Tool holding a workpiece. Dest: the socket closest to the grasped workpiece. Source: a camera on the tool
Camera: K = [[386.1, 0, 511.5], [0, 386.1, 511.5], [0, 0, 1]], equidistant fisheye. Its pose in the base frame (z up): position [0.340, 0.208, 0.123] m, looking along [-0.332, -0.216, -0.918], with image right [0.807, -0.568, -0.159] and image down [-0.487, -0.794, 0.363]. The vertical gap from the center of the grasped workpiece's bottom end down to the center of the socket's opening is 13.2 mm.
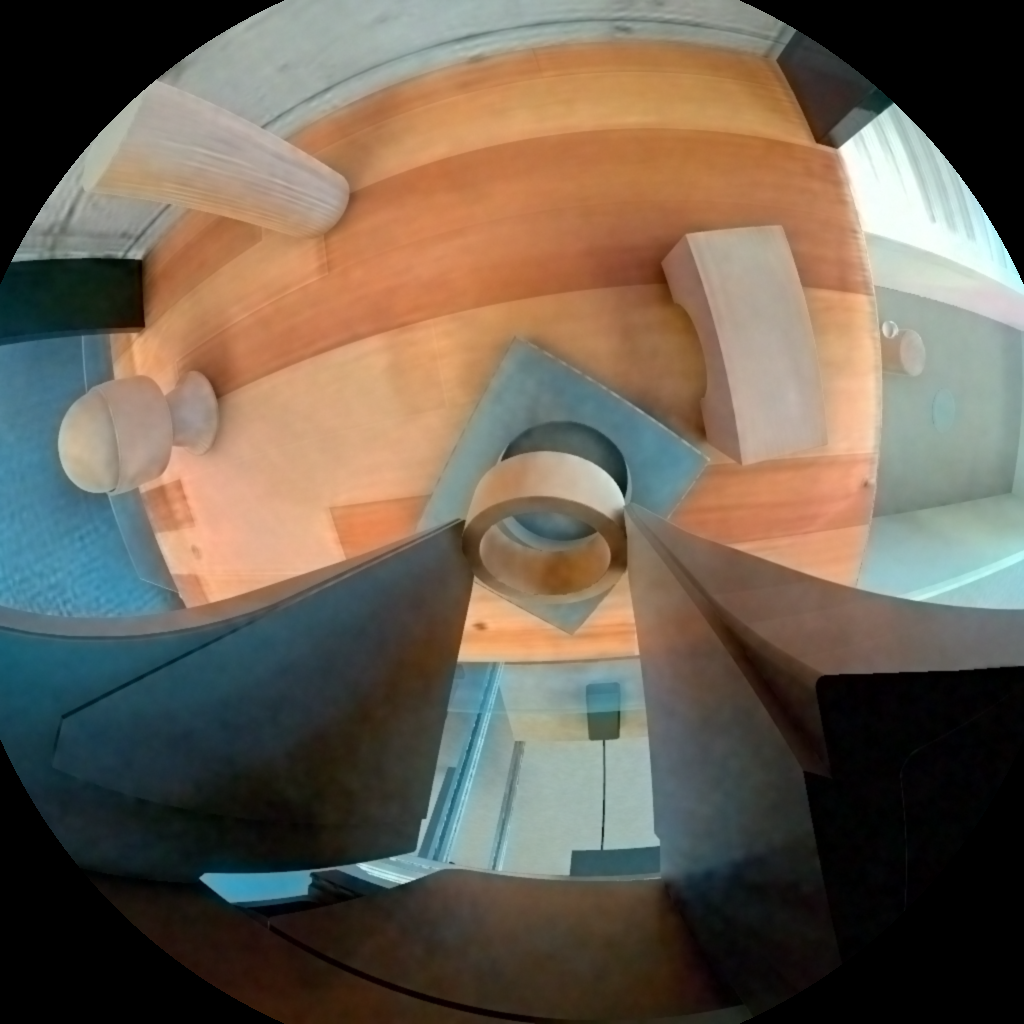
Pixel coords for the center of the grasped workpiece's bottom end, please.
(548, 513)
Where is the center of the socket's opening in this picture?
(561, 490)
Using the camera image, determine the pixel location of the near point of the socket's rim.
(572, 421)
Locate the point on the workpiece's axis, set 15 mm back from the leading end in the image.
(544, 558)
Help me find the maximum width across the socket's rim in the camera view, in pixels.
139 px
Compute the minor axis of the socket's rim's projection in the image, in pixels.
132 px
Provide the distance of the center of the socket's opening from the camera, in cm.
11.2 cm
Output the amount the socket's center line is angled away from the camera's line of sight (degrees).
18°
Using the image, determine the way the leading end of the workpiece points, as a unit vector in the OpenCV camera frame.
[0.13, -0.70, 0.70]
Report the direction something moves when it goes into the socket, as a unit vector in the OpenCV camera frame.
[0.16, -0.36, 0.92]
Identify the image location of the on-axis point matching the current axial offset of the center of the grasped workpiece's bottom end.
(559, 506)
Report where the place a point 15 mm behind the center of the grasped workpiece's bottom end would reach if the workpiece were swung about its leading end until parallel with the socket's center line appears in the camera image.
(543, 538)
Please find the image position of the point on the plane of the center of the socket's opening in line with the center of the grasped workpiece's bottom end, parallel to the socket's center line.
(551, 496)
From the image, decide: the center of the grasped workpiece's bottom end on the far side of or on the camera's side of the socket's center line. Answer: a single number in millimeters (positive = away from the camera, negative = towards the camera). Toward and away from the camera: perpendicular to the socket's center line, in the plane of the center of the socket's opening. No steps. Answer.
2
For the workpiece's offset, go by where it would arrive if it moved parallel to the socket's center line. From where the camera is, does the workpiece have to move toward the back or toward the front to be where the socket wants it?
front
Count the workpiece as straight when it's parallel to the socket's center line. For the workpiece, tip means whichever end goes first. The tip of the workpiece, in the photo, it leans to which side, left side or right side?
left
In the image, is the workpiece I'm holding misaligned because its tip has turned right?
No
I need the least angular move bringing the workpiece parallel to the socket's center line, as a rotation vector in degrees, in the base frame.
[-20, 12, 0]
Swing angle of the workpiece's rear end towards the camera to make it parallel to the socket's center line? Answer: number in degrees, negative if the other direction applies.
23
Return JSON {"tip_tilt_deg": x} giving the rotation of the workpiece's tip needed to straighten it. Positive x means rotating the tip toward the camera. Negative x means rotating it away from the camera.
{"tip_tilt_deg": -23}
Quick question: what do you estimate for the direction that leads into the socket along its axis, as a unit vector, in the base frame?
[0.00, 0.00, -1.00]
